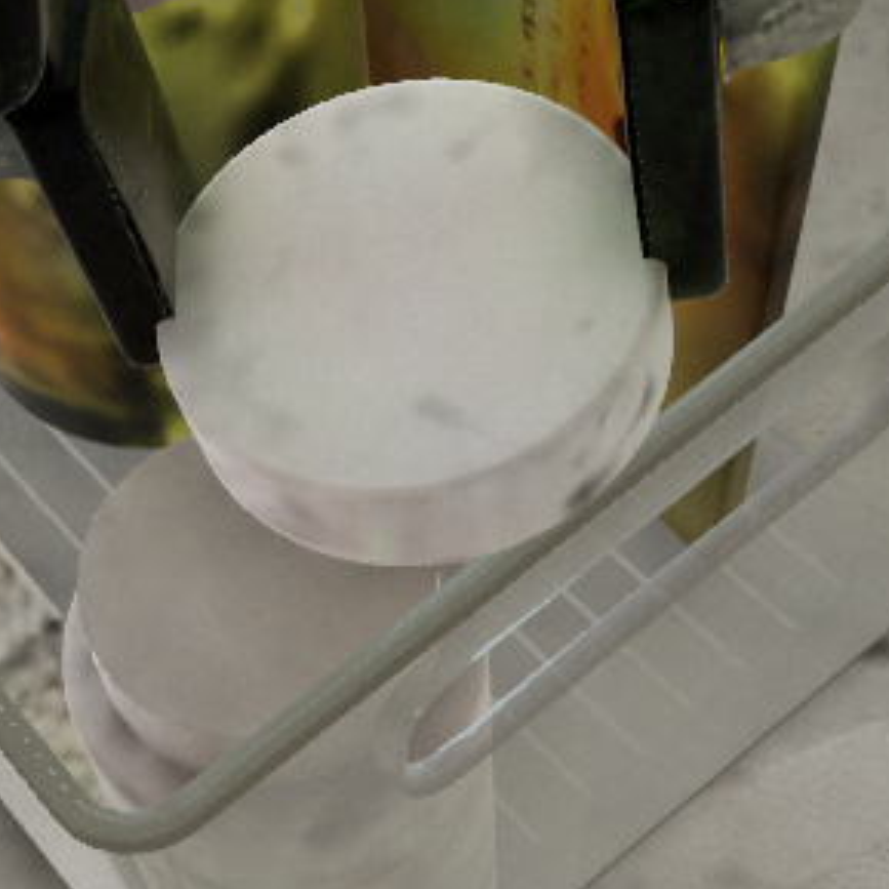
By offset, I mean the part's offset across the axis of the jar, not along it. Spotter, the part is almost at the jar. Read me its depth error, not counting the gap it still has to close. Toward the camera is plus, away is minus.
-2 mm
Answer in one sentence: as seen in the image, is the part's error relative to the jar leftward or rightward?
Its error is rightward.
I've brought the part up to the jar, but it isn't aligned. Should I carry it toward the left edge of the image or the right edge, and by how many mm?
The left edge, 21 mm
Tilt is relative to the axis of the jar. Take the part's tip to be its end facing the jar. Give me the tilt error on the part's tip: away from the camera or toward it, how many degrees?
Away from the camera, 3°
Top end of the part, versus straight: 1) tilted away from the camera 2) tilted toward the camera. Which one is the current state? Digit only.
2
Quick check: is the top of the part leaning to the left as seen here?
Yes.
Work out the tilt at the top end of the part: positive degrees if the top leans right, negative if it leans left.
-7°
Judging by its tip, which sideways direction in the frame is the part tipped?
Right
